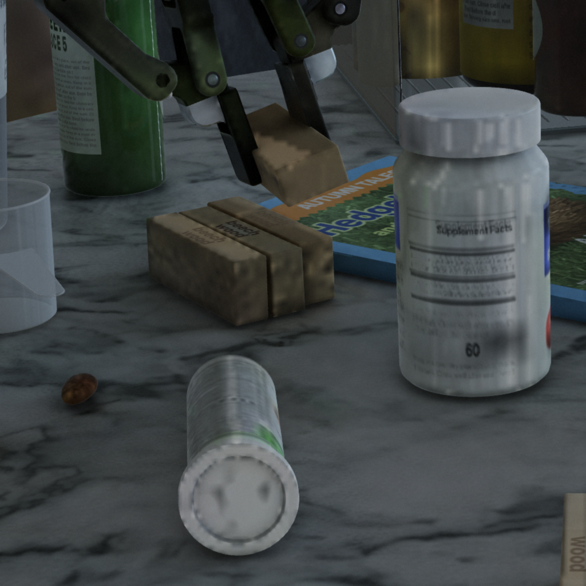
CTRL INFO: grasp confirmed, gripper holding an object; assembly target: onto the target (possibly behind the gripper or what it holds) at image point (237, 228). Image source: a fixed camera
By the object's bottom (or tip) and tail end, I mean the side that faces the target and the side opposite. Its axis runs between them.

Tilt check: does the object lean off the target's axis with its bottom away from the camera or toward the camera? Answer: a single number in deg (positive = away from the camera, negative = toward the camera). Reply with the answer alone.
5
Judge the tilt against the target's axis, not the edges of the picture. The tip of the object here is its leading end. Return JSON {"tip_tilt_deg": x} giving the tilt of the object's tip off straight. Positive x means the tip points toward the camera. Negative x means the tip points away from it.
{"tip_tilt_deg": -5}
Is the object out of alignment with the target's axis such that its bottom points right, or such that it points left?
right
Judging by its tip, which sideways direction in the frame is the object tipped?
Right
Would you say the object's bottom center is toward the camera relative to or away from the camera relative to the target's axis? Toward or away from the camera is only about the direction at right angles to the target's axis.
toward
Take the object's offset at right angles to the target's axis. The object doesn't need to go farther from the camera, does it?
Yes, it does.
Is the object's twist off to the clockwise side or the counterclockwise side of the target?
clockwise
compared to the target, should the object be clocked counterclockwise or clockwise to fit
counterclockwise
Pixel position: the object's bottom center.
(288, 171)
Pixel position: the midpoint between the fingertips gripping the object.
(286, 166)
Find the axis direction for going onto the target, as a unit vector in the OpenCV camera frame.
[0.05, 0.95, 0.32]
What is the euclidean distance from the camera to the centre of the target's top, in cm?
79.1 cm
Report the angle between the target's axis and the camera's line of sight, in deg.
73°
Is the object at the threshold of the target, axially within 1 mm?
no
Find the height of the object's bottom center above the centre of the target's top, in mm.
25.9 mm
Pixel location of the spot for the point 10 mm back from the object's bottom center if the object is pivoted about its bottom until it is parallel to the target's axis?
(287, 146)
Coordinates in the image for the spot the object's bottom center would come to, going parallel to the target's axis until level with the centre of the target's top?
(291, 236)
